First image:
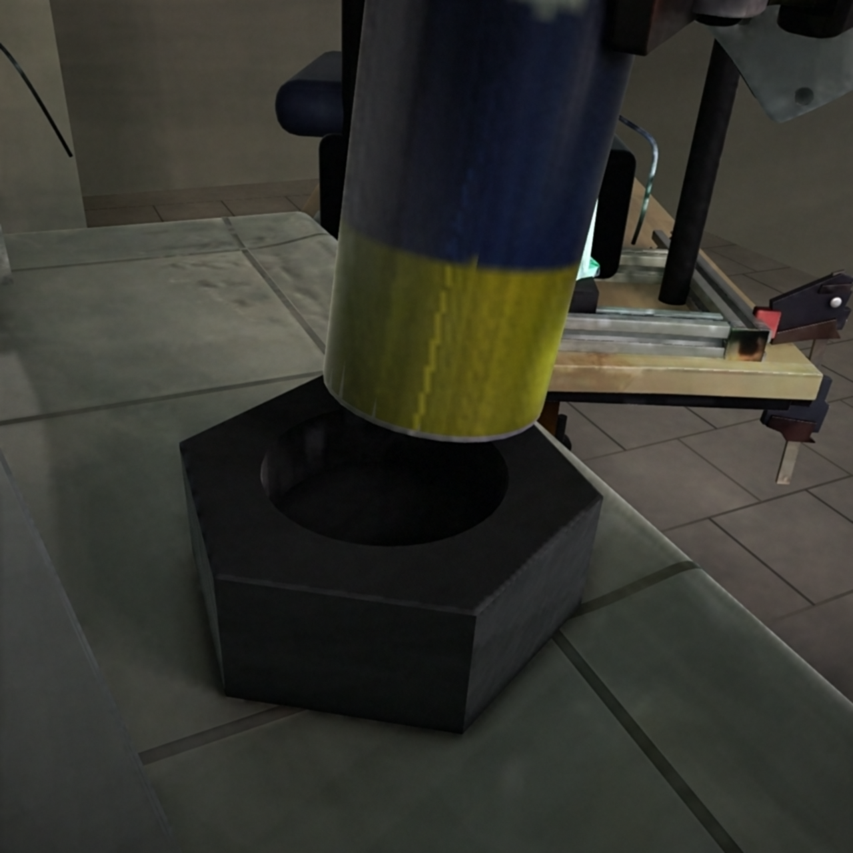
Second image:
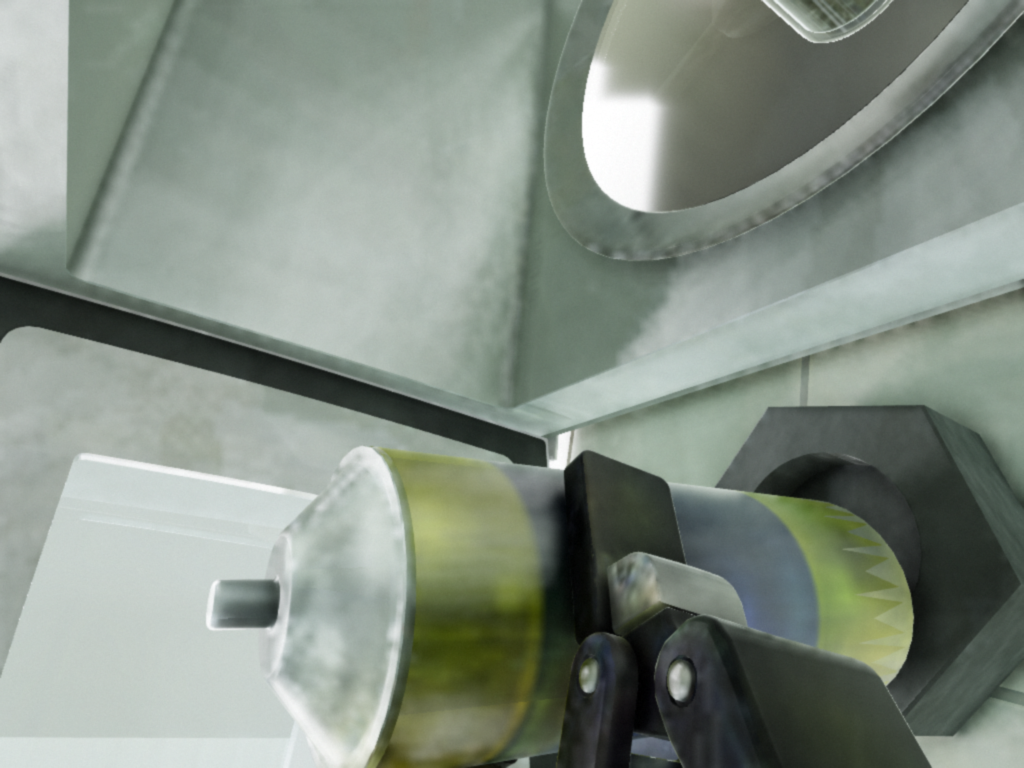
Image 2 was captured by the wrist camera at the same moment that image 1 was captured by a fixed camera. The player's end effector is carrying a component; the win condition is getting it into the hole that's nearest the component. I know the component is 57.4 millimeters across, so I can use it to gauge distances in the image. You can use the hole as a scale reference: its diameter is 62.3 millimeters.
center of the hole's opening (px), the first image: (385, 466)
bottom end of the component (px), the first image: (432, 387)
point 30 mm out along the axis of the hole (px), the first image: (389, 360)
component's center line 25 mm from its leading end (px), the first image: (449, 297)
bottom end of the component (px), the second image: (811, 597)
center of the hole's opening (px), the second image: (818, 545)
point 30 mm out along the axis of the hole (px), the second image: (760, 530)
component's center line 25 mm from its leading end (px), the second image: (757, 597)
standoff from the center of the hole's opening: 15 mm
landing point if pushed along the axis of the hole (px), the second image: (841, 602)
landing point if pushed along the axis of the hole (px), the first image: (429, 437)
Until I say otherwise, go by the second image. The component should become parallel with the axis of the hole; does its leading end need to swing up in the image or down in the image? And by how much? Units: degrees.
6.8° down
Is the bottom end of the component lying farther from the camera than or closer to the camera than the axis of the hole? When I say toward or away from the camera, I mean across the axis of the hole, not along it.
closer
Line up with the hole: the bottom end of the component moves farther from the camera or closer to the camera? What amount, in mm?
10 mm farther
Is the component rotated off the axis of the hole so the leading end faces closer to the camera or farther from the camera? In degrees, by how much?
0.4° farther
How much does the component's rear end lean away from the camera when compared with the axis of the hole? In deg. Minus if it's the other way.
-0.4
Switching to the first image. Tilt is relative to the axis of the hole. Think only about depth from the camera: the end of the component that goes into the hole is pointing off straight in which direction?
Toward the camera
